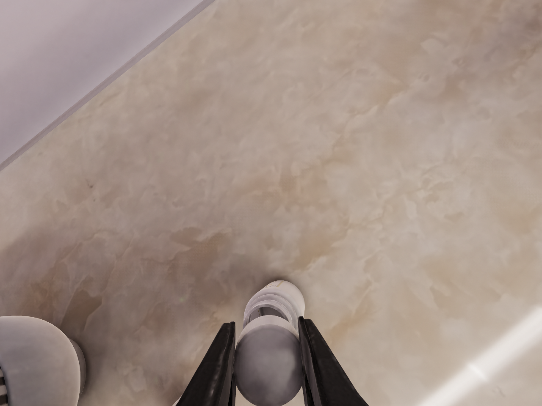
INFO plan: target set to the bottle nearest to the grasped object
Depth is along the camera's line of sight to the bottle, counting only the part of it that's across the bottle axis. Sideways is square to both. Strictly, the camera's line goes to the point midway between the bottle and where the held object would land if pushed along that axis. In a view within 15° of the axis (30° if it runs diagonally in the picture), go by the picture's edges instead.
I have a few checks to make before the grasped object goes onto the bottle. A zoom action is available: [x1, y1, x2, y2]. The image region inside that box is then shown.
[220, 276, 350, 406]
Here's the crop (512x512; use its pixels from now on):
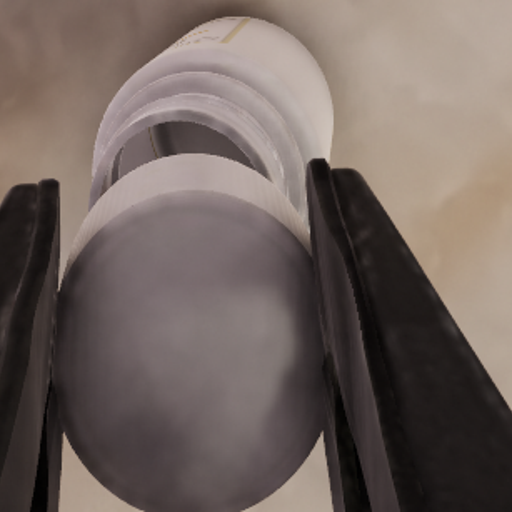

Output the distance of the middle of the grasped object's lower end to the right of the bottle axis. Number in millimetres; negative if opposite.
5.0

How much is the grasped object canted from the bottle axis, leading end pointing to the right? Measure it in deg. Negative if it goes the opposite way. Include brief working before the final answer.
Leading end at (193, 293)
10 mm back along its center line: (193, 338)
If it were straight, that would be at (174, 336)
The difference has a component of 18.2 px to the right
At about 10.62 px/mm, that's 18.2 / 10.62 = 1.7 mm
Its tail end leans asin(1.7 / 10) = 10° that way, so its leading end points to the left
Answer: -10

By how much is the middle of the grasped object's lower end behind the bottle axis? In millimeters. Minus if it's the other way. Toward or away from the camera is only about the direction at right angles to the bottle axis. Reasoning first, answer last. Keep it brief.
Leading end at (193, 293), bottle at (181, 216)
Gap along the axis ≈ 10.3 mm
Pushed straight on, it lands at (208, 256)
Its miss has a component of 18.1 px away from the viewer
Scale that way ≈ 8.54 px/mm
Offset = 18.1 / 8.54 = 2.1 mm
Answer: 2.1
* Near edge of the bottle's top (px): (227, 124)
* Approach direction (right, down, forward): [0.18, 0.21, 0.96]
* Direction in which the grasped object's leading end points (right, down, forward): [-0.01, 0.21, 0.98]
